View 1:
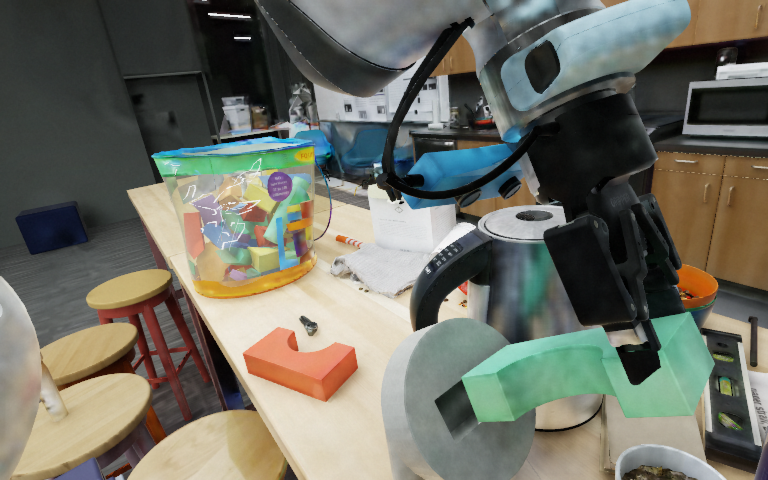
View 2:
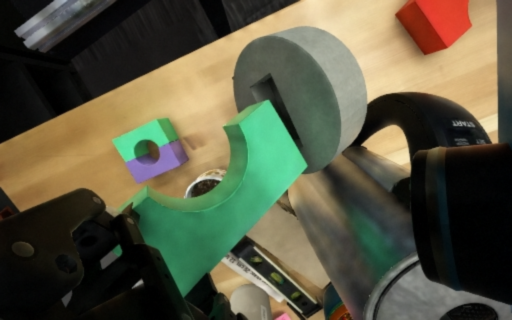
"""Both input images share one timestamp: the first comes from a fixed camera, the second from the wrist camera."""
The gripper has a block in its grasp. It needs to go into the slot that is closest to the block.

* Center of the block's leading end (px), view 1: [493, 380]
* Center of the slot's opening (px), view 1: [474, 397]
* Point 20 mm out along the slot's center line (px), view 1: [489, 396]
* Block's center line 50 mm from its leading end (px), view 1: [544, 374]
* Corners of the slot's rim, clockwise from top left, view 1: [433, 400], [491, 356], [512, 395], [456, 444]
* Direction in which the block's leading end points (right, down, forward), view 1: [-0.61, 0.34, 0.72]
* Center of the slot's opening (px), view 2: [275, 116]
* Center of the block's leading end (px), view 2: [278, 135]
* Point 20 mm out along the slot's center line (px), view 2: [261, 124]
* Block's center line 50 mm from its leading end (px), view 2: [242, 168]
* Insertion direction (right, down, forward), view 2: [0.74, -0.50, 0.46]
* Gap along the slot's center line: 11 mm
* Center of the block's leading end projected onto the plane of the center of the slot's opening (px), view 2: [285, 130]
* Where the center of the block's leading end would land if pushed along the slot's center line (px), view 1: [484, 381]
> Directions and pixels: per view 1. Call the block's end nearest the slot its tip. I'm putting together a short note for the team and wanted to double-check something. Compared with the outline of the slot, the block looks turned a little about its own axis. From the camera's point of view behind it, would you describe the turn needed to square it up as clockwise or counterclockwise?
Counterclockwise
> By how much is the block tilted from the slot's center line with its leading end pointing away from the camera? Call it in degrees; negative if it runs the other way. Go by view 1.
-11
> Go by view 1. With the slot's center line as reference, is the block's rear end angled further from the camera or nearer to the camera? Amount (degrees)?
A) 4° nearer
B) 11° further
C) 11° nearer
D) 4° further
B
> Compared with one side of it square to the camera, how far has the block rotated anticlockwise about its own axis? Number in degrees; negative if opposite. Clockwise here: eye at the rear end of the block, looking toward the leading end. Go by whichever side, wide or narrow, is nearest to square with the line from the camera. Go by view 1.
19
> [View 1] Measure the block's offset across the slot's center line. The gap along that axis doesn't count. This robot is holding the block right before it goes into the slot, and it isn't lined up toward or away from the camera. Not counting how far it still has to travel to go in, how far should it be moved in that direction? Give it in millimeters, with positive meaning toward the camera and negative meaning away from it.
+14 mm
